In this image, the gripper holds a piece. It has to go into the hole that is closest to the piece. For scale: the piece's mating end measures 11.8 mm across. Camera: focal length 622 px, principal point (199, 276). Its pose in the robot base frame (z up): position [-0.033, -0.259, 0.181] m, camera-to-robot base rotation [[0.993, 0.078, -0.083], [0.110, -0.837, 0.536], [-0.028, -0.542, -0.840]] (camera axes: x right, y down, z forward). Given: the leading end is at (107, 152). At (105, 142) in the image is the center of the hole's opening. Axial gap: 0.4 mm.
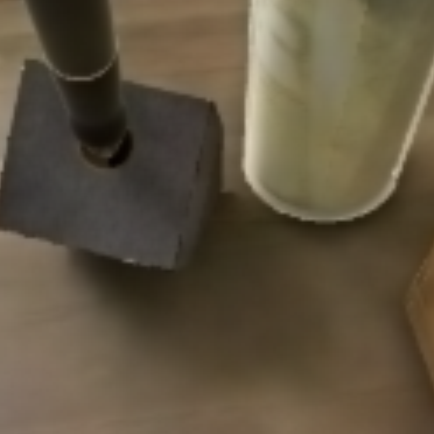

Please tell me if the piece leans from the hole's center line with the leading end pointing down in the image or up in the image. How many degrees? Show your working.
Leading end at (107, 152)
50 mm back along its center line: (81, 51)
If it were straight, that would be at (28, 117)
The difference has a component of 67.5 px up in the image
At about 6.78 px/mm, that's 67.5 / 6.78 = 10.0 mm
Its back end leans asin(10.0 / 50) = 12° that way, so its leading end points down in the image
Answer: Down, 12°
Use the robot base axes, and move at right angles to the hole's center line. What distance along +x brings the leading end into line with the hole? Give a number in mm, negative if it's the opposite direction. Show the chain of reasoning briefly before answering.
Move right ≈ -0.4 mm, along [1.00, 0.06, 0.04]
Move down in the image ≈ -2.4 mm, along [0.07, -0.78, -0.62]
x: -0.4 × 1.0 + -2.4 × 0.07 = -0.6 mm
Answer: -0.6
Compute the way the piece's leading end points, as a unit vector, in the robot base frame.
[-0.14, 0.43, -0.89]
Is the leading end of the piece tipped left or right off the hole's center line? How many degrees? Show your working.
Leading end at (107, 152)
50 mm back along its center line: (81, 51)
If it were straight, that would be at (28, 117)
The difference has a component of 50.6 px right
At about 6.45 px/mm, that's 50.6 / 6.45 = 7.8 mm
Its back end leans asin(7.8 / 50) = 9° that way, so its leading end points left
Answer: Left, 9°
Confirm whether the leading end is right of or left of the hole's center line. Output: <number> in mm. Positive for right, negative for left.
0.4
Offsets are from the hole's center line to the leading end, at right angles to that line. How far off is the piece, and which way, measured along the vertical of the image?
2.4 mm toward the bottom
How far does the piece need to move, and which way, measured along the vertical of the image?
2.4 mm toward the top
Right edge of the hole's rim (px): (132, 141)
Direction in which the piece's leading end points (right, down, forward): [-0.07, 0.11, 0.99]
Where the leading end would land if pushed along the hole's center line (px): (107, 152)
